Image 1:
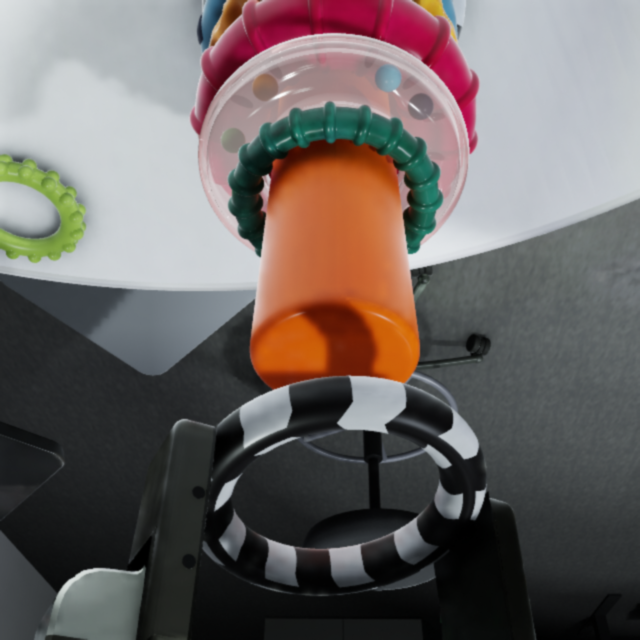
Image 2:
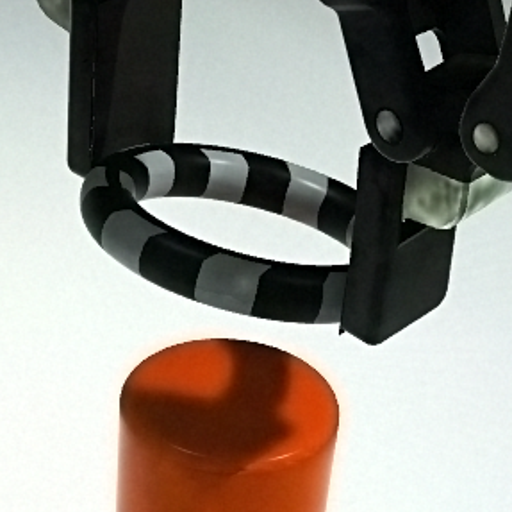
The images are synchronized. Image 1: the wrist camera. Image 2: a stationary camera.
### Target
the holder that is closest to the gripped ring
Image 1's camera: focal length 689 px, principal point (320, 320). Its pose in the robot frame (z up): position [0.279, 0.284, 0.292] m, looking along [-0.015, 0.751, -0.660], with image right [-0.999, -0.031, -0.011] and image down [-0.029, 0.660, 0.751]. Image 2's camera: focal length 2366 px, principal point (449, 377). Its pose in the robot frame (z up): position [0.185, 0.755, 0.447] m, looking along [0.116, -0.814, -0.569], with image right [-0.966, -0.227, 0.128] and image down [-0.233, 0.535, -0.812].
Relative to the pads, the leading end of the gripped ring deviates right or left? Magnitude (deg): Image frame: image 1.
0 degrees

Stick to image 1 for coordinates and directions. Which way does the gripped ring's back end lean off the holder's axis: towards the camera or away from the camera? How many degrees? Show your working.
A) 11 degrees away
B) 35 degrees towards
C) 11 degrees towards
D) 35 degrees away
If it were straight, the gripped ring would be seen about 61° from end-on
It's seen about 50° from end-on
Its back end leans 61 - 50 = 11° towards the camera, so its leading end points away from the camera
=> C

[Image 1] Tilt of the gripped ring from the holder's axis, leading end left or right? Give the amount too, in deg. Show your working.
Leading end at (333, 475)
10 mm back along its center line: (339, 515)
If it were straight, that would be at (333, 520)
The difference has a component of 5.6 px right
At about 5.09 px/mm, that's 5.6 / 5.09 = 1.1 mm
Its back end leans asin(1.1 / 10) = 6° that way, so its leading end points left
=> 6 degrees left

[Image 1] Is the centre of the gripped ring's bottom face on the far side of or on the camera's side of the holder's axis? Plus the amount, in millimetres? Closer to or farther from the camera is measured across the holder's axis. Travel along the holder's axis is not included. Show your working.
Image 1: leading end at (333, 475), holder at (334, 364)
Image 2: leading end at (243, 255), holder at (231, 393)
Let g be the gap along the axis, d the offset away from image 1's camera, and s the offset to the right in image 1
s ≈ -0.3 mm
In image 1 it looks 22.8 mm out along the axis: 0.79 g + 0.61 d = 22.8
In image 2 it looks 24.3 mm out along the axis: 0.81 g - 0.57 d - 0.12 s = 24.3
Solving: g = 29.4 mm, d = -0.7 mm
=> 0.7 mm to the camera's side

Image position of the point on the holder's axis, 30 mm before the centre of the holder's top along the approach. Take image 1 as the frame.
(334, 479)

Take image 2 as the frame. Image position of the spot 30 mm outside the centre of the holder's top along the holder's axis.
(244, 255)

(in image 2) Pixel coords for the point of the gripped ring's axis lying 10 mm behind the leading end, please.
(256, 204)

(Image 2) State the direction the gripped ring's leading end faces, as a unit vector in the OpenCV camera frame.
[-0.27, 0.88, 0.40]

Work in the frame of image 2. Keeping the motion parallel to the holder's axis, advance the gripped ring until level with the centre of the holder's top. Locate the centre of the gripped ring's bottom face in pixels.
(230, 390)

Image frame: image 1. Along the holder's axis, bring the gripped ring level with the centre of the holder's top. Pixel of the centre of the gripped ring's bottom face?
(333, 362)

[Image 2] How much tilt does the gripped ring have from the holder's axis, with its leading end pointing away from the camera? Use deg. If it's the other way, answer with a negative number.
-10

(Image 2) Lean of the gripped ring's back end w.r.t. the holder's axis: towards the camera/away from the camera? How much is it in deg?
10 degrees away

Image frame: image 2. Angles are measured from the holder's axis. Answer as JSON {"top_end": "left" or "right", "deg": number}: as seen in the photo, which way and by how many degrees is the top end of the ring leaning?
{"top_end": "right", "deg": 9}

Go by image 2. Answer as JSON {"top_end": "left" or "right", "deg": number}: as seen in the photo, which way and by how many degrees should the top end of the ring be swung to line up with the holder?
{"top_end": "left", "deg": 9}
